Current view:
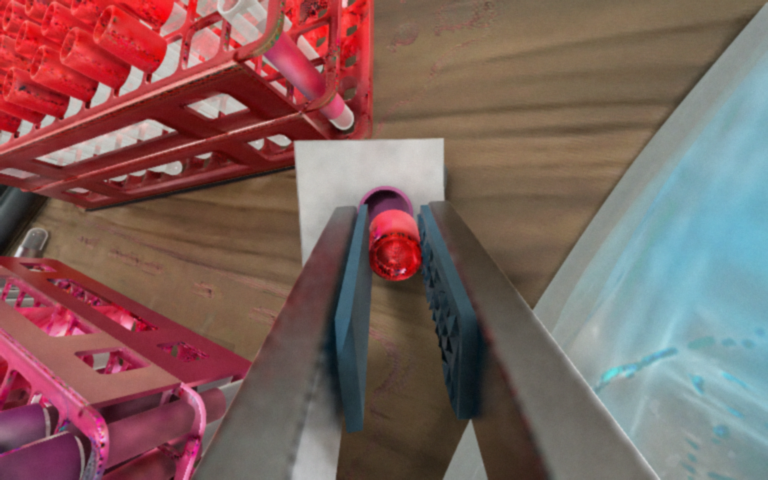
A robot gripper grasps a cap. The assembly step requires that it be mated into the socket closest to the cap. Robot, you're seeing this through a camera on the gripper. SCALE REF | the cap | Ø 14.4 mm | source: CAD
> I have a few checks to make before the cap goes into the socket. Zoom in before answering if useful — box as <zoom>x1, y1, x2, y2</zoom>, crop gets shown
<zoom>320, 170, 450, 300</zoom>
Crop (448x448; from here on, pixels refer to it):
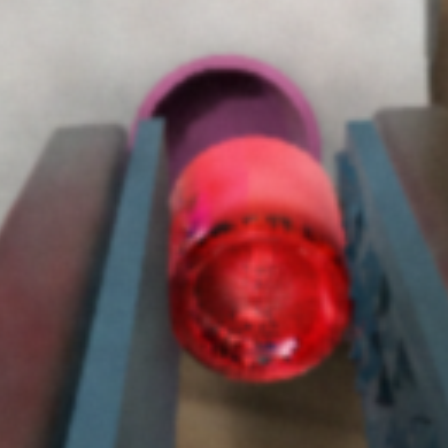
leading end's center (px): (253, 214)
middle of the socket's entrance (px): (226, 152)
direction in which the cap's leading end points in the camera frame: [-0.01, -0.43, 0.90]
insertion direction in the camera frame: [-0.13, -0.16, 0.98]

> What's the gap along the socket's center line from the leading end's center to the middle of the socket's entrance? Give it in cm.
Hard to tell when looking along the axis: probably 0.90 to 2.10 cm. A side view would help.
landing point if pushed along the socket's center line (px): (230, 194)
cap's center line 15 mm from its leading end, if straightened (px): (285, 242)

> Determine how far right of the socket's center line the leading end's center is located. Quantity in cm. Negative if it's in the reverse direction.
+0.04

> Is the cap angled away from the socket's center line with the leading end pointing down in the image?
no

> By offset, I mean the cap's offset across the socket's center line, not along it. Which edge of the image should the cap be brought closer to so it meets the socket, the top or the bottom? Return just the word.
top

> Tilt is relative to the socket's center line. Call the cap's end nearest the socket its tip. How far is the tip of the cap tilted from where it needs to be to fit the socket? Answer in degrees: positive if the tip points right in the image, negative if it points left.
+7°

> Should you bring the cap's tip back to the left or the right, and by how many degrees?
The left, 7°
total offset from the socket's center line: 0.41 cm
